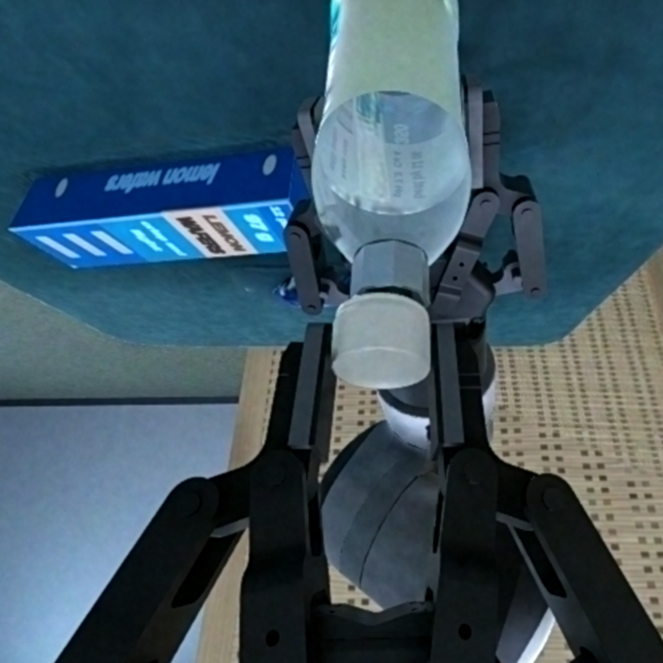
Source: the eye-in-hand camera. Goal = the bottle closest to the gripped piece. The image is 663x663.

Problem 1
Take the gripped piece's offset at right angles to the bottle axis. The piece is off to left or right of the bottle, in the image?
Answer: Left

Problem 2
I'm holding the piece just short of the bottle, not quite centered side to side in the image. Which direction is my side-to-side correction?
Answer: Rightward.

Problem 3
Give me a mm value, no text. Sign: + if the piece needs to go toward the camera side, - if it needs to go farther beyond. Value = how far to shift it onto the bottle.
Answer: 4

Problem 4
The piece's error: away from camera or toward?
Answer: Away from the camera.

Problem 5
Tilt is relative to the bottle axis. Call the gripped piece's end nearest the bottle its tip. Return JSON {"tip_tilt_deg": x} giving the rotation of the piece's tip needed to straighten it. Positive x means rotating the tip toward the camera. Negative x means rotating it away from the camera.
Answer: {"tip_tilt_deg": 6}

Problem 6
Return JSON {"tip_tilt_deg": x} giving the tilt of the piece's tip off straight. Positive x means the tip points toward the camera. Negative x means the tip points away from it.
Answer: {"tip_tilt_deg": -6}

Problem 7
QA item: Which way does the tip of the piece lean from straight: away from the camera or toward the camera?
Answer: The tip leans 6° away from the camera.
